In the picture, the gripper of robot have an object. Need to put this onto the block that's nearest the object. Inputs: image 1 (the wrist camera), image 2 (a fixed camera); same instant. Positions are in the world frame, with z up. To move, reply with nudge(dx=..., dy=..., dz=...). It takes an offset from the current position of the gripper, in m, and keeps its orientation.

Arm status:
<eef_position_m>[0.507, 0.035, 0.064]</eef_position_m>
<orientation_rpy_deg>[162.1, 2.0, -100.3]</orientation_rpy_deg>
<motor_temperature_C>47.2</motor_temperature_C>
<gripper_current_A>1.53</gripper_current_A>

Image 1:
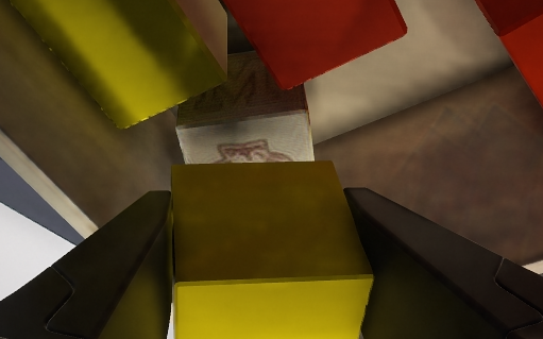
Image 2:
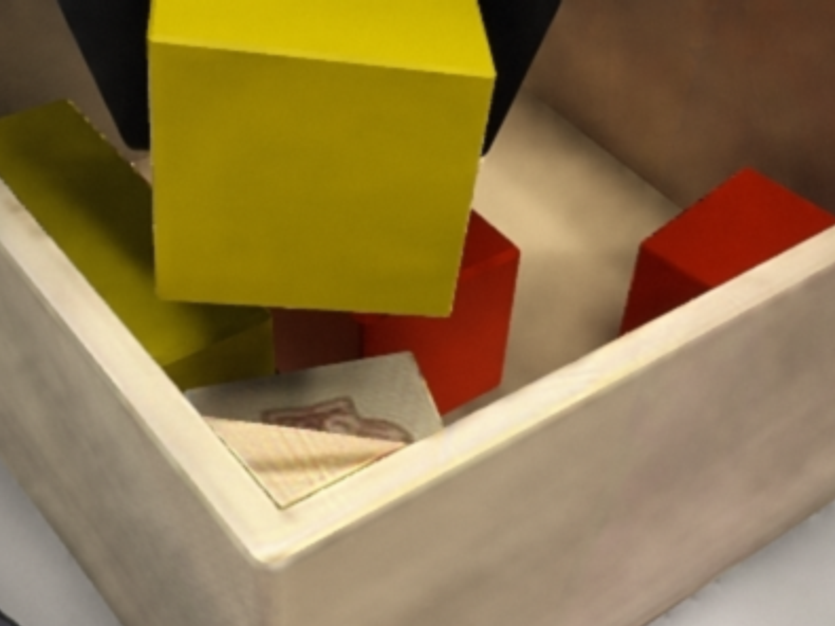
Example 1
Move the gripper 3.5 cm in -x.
nudge(dx=-0.035, dy=0.000, dz=0.000)
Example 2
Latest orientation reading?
[162.1, 2.0, -100.3]
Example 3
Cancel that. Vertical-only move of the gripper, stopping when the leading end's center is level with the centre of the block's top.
nudge(dx=0.000, dy=0.000, dz=-0.025)
